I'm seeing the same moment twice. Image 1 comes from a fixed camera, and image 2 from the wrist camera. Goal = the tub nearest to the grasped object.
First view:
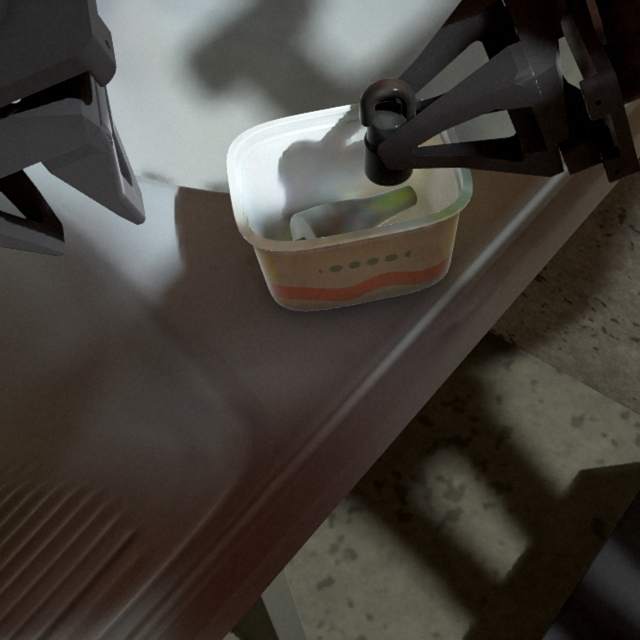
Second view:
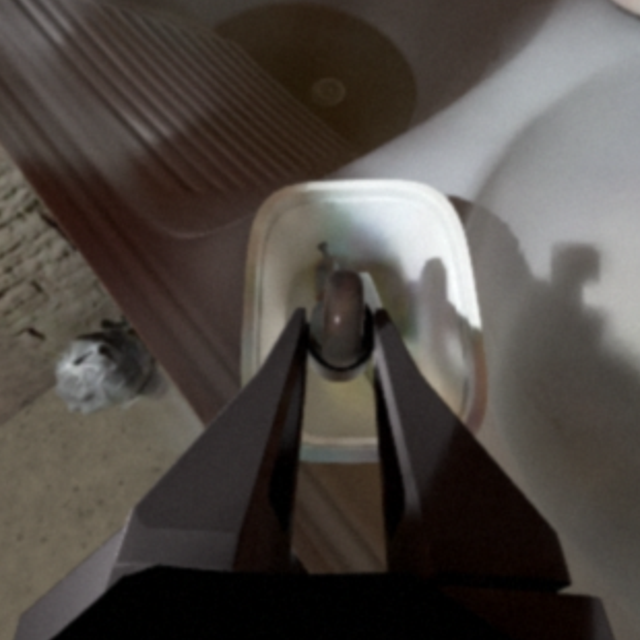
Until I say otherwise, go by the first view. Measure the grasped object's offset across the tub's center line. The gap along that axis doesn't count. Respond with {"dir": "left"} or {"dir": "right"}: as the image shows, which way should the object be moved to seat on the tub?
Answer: {"dir": "left"}
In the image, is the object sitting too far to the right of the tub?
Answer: Yes
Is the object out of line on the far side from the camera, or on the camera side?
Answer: On the camera side, 5.4 mm.
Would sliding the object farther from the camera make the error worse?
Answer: No
